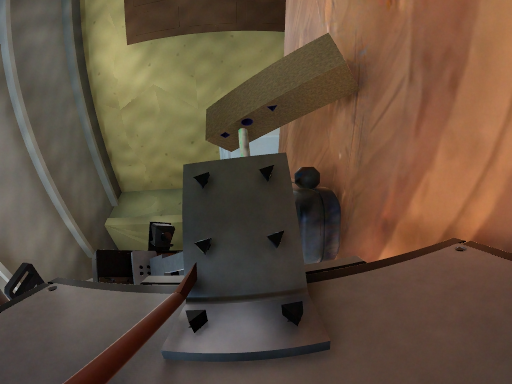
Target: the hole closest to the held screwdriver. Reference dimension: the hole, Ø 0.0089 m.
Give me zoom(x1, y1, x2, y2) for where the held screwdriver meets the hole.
zoom(180, 90, 280, 190)
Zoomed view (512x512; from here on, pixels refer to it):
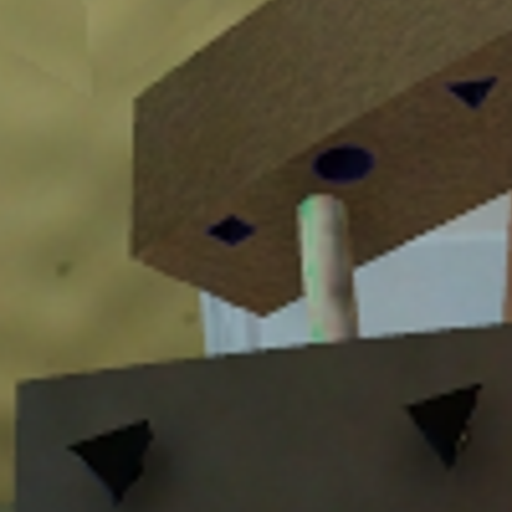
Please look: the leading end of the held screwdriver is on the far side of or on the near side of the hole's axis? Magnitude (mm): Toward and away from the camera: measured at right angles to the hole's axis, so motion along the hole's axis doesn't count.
far side, 2 mm
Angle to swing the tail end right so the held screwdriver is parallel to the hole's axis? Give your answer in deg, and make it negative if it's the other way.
0
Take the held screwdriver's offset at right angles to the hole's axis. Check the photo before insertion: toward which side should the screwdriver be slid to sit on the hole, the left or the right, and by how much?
The right, 4 mm
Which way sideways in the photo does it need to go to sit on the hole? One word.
right
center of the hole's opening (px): x=343, y=164
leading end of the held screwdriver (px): x=321, y=209
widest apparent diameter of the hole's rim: 55 px
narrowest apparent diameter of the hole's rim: 32 px
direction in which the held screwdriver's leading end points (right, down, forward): [-0.10, -0.92, 0.37]
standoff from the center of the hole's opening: 8 mm
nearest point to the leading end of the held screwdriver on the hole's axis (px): x=346, y=201
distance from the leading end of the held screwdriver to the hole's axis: 4 mm
